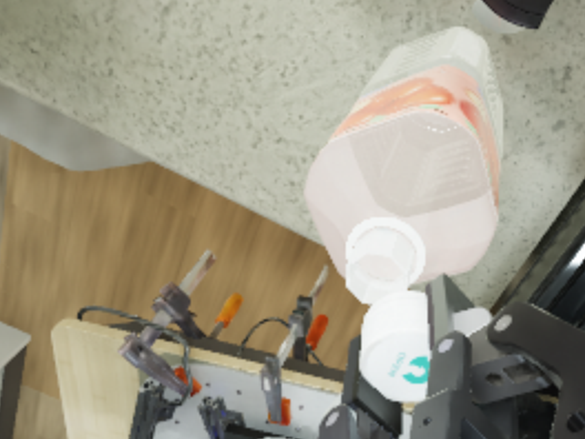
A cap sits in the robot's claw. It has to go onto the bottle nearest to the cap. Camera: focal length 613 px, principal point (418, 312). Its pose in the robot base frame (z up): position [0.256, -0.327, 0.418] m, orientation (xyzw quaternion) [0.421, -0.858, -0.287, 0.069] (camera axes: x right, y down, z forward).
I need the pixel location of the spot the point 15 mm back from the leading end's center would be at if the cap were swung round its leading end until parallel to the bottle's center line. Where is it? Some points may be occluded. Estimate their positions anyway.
(402, 355)
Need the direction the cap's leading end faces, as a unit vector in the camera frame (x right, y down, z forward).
[-0.02, -0.54, 0.84]
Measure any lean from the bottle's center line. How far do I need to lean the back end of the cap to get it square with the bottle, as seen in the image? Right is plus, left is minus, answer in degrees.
-7.4°
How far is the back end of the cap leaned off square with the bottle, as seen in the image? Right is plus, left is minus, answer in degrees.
7.4°
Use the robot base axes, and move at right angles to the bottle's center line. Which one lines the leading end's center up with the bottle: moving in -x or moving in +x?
+x
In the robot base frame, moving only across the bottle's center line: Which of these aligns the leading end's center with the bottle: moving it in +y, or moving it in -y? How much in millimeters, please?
9 mm +y
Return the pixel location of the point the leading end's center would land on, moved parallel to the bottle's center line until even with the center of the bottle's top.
(417, 291)
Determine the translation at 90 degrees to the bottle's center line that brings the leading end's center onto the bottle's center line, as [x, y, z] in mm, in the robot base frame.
[13.2, 9.4, 0.0]
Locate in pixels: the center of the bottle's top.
(376, 279)
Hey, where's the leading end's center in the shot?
(408, 328)
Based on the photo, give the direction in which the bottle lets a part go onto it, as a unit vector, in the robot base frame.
[0.00, 0.00, -1.00]
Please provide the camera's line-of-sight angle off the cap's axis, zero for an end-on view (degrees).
34.0
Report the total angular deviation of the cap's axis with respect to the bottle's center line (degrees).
8.1
